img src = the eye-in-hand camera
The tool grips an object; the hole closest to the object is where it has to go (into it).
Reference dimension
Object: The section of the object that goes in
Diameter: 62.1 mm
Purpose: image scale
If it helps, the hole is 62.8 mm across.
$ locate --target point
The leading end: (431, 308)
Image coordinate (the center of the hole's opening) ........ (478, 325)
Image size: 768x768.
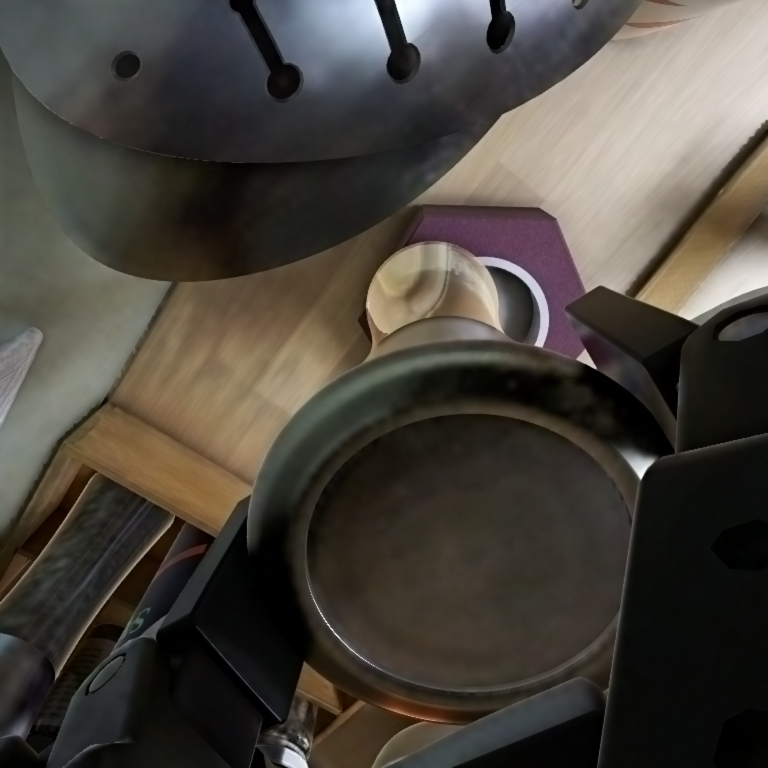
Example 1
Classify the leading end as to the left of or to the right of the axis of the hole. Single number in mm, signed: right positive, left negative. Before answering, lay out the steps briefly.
Leading end at (431, 308), hole at (478, 325)
Gap along the axis ≈ 20.1 mm
Pushed straight in, it lands at (430, 296)
Its miss has a component of 40.5 px left
Scale that way ≈ 1.98 px/mm
Offset = 40.5 / 1.98 = 20.5 mm
So: -20.5
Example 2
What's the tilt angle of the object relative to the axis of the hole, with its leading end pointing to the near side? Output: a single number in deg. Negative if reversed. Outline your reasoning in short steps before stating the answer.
If it were straight, the object would be seen about 18° from end-on
It's seen about 11° from end-on
Its back end leans 18 - 11 = 7° to the near side, so its leading end points to the far side
So: -7
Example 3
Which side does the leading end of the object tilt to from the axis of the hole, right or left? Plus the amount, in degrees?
Left, 1 deg
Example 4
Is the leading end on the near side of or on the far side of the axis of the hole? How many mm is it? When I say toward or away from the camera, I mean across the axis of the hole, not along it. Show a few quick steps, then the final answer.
Leading end at (431, 308), hole at (478, 325)
Gap along the axis ≈ 20.1 mm
Pushed straight in, it lands at (430, 296)
Its miss has a component of 39.9 px to the near side
Scale that way ≈ 1.87 px/mm
Offset = 39.9 / 1.87 = 21.3 mm
So: Near side, 21.3 mm
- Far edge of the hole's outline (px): (489, 379)
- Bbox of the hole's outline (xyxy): [418, 265, 540, 380]
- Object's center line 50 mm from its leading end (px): (435, 333)
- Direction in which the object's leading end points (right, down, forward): [0.06, -0.33, 0.94]
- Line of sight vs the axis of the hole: 20 deg
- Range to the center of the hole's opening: 28.4 cm
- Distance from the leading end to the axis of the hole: 29.6 mm
